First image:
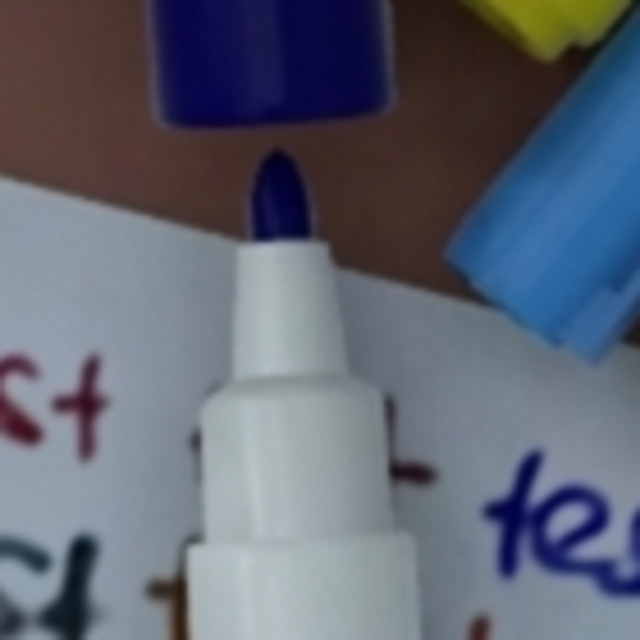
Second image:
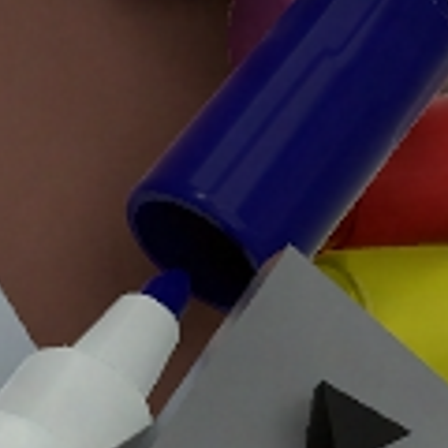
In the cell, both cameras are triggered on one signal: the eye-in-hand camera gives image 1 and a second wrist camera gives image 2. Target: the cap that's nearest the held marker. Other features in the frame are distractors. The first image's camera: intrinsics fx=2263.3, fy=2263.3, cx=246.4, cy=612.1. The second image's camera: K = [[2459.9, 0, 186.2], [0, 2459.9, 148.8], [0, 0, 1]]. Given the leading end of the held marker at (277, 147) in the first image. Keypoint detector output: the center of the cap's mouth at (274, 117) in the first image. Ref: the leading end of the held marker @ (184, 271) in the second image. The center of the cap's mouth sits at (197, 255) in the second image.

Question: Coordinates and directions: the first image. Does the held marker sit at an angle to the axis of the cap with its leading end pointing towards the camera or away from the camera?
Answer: Away
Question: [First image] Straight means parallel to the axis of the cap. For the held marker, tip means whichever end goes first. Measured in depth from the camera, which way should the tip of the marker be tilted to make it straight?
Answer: Toward the camera
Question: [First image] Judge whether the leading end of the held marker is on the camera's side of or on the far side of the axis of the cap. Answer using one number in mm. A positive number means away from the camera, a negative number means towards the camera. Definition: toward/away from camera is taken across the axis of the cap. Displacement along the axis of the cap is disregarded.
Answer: 0.2
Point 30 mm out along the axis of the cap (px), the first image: (301, 543)
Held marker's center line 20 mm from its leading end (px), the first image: (293, 439)
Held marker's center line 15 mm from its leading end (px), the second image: (101, 384)
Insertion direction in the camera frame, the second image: [0.57, -0.68, 0.46]
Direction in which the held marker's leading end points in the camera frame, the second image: [0.46, -0.60, 0.66]
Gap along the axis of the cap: 2.0 mm
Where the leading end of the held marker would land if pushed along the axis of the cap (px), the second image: (197, 255)
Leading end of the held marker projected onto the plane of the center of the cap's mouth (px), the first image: (275, 117)
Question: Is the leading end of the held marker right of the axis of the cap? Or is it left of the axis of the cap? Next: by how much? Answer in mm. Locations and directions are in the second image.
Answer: 0.0 mm
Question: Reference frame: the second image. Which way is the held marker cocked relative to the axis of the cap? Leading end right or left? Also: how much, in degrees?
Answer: 2° left
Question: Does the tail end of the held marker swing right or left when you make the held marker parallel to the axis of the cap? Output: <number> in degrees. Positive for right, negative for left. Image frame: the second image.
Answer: -2
